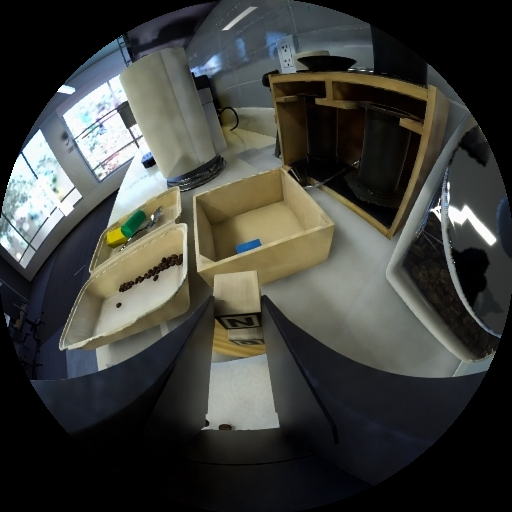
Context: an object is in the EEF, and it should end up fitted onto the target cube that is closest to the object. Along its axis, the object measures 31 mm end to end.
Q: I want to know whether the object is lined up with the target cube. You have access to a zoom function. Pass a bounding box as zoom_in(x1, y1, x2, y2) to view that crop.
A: zoom_in(180, 260, 280, 360)
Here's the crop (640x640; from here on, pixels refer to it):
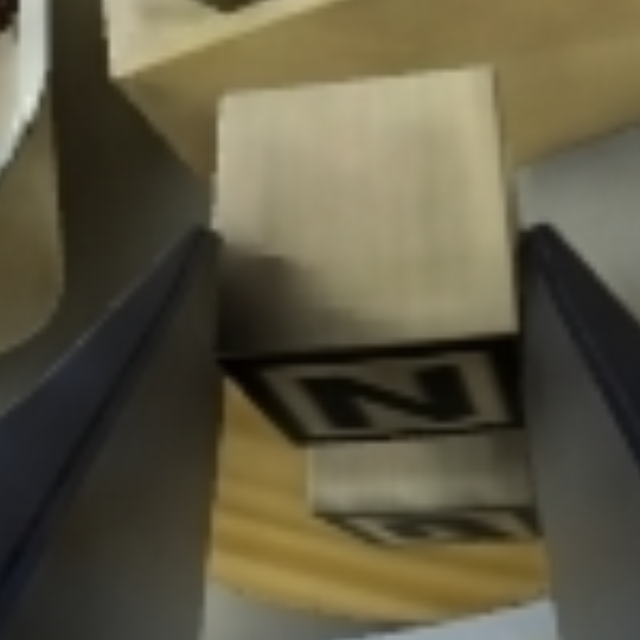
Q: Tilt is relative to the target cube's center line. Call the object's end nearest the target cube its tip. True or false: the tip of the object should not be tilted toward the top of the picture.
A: False
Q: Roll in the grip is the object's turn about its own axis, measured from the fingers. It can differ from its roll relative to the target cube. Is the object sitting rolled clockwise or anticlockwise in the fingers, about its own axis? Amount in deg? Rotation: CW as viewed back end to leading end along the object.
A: Anticlockwise, 1°
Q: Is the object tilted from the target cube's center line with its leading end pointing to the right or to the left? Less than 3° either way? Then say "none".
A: Left
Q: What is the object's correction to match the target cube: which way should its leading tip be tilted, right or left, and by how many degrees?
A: Right, 5 degrees
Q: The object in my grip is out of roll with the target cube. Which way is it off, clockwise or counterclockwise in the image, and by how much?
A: Counterclockwise, by 3°.
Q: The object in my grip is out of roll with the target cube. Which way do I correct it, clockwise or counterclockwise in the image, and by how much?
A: Clockwise, by 3°.
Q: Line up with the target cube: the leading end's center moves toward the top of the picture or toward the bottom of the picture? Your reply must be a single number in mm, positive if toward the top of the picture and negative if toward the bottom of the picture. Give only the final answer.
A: -6.4
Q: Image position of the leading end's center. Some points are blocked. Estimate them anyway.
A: (409, 322)
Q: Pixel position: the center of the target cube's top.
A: (415, 402)
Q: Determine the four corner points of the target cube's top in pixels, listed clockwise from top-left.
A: (309, 305), (523, 287), (534, 505), (304, 515)
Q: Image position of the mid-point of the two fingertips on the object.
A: (358, 251)
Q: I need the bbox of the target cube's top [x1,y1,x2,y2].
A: [304, 287, 534, 515]
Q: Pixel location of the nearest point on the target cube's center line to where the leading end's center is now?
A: (387, 374)
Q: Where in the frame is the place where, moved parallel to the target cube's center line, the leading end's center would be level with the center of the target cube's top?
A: (434, 354)
